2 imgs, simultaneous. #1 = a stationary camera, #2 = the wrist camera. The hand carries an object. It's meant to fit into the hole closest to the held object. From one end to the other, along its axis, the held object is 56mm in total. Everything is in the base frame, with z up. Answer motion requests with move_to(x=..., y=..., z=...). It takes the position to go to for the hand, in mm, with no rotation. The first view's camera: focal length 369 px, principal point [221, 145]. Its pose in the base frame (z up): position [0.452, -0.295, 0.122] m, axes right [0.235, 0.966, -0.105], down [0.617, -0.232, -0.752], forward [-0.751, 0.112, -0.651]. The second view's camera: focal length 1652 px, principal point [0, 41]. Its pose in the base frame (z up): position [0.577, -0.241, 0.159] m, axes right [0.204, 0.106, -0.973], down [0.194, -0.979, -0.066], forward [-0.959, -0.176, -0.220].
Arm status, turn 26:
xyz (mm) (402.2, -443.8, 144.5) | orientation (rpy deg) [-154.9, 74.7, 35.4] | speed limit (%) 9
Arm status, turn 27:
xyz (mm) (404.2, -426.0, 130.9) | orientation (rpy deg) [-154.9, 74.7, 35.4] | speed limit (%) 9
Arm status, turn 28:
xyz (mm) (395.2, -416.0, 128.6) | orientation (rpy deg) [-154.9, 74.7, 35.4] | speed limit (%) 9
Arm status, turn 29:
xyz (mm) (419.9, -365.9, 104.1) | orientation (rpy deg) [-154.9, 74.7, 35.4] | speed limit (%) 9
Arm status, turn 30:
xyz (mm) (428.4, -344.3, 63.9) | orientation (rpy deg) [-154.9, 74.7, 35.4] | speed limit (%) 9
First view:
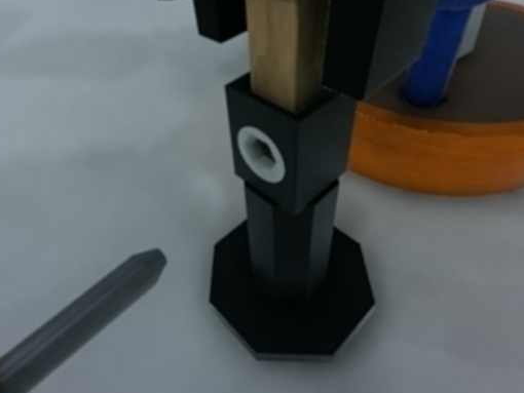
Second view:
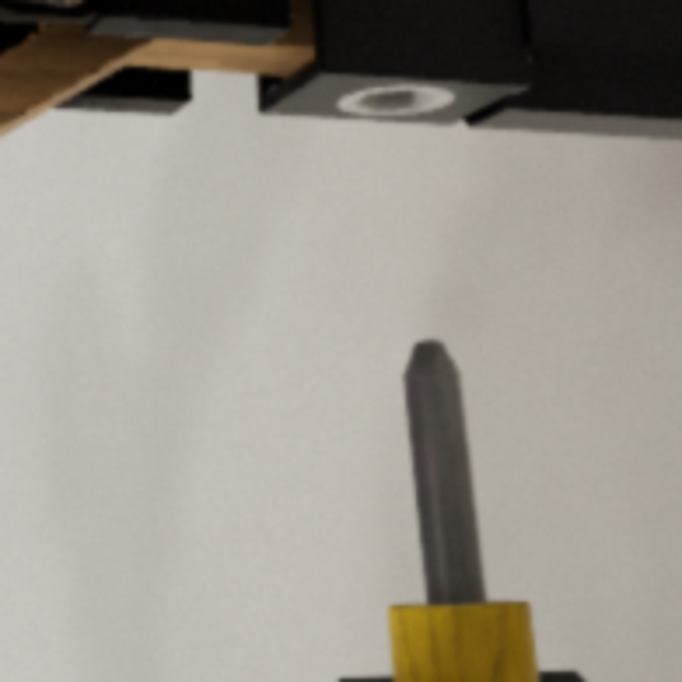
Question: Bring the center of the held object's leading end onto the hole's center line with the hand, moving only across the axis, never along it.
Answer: move_to(x=423.0, y=-347.1, z=62.7)
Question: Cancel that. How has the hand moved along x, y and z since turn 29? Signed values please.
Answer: (8.5, 21.6, -40.2)
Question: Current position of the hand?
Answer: (428.4, -344.3, 63.9)
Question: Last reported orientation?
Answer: [-154.9, 74.7, 35.4]
